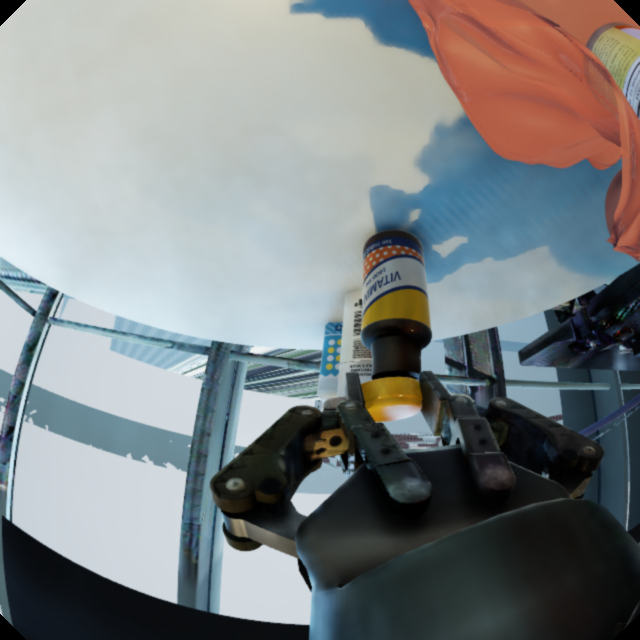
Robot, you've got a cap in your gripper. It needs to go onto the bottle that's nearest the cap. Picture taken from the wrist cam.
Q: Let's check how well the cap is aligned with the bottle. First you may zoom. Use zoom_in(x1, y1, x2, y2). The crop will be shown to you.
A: zoom_in(320, 340, 440, 460)
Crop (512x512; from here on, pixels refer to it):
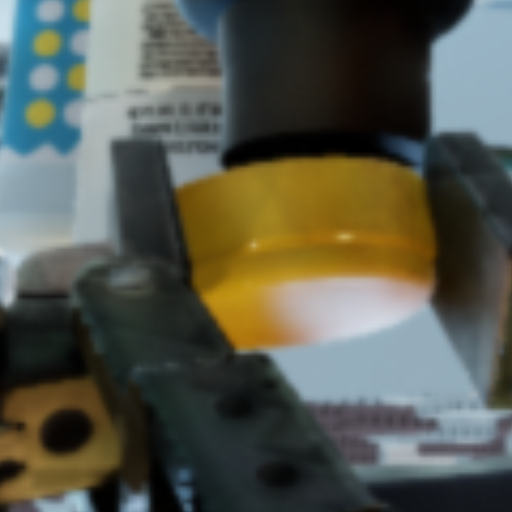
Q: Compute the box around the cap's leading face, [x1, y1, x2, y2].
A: [141, 157, 427, 255]
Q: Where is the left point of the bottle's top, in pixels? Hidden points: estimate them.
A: [218, 162]
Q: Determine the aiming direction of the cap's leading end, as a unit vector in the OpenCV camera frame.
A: [-0.01, -0.84, 0.54]
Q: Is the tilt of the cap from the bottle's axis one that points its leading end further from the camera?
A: Yes
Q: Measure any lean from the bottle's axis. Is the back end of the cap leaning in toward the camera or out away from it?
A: toward
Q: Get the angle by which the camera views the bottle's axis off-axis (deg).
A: 74.1
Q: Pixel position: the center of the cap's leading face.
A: [284, 211]
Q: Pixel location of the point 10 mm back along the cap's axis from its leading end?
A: [292, 280]
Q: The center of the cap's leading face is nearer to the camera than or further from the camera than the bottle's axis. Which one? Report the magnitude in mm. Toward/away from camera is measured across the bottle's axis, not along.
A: Can't tell exactly from this view: probably between 14.0 mm nearer and 4.0 mm nearer. A closer look or another angle would help.
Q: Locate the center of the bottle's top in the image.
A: [326, 163]
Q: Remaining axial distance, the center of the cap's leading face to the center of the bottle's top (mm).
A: 9.6 mm
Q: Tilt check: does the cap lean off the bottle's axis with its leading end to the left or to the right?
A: Left
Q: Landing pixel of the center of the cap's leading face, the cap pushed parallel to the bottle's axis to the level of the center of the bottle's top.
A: [286, 145]
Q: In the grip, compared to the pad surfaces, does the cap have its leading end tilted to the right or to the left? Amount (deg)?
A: 1.6 degrees left
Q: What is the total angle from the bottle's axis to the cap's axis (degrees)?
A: 9.1
